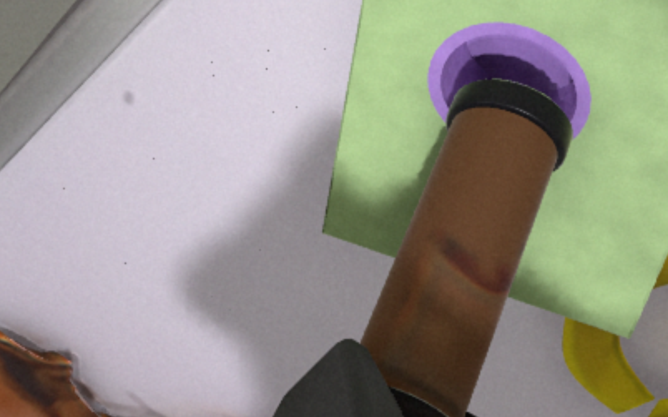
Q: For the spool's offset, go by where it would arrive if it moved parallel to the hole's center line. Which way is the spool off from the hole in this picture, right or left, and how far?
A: Right, 2 mm

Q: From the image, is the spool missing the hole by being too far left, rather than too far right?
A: No

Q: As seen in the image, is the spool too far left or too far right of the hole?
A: Too far right

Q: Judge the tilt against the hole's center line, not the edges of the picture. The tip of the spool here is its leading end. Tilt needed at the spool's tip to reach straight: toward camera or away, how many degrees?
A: Away, 16.9°

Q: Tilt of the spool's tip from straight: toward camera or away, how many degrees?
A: Toward, 16.9°

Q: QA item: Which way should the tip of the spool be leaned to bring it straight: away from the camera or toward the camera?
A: The tip should be leaned 16.9° away from the camera.
